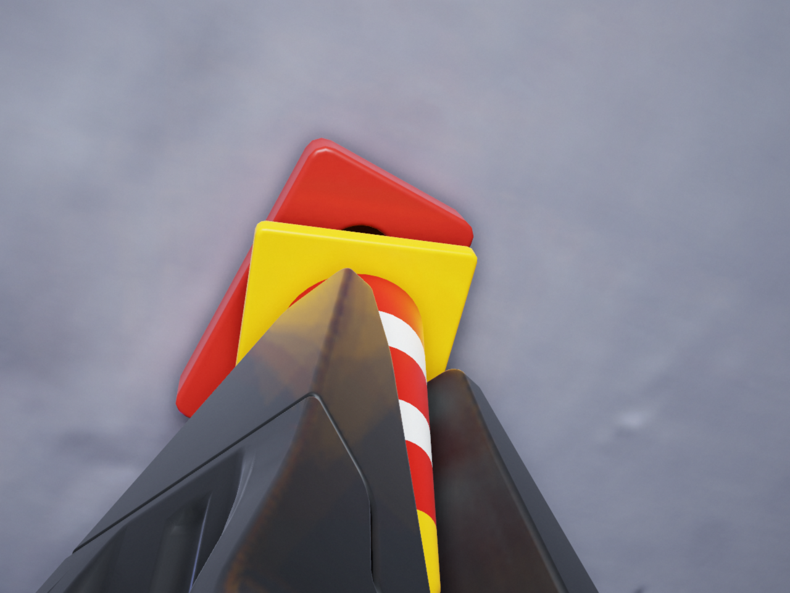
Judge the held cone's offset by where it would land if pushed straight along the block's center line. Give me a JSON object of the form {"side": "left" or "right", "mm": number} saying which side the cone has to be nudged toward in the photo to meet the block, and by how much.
{"side": "left", "mm": 3.2}

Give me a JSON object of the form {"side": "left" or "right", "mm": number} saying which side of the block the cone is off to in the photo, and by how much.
{"side": "right", "mm": 3.2}

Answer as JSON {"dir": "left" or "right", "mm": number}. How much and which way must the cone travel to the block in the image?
{"dir": "left", "mm": 3.2}

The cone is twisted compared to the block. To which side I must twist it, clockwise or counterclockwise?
Clockwise

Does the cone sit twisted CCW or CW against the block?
It sits twisted 19.1° CCW.

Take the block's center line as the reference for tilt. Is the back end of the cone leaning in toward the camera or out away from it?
away
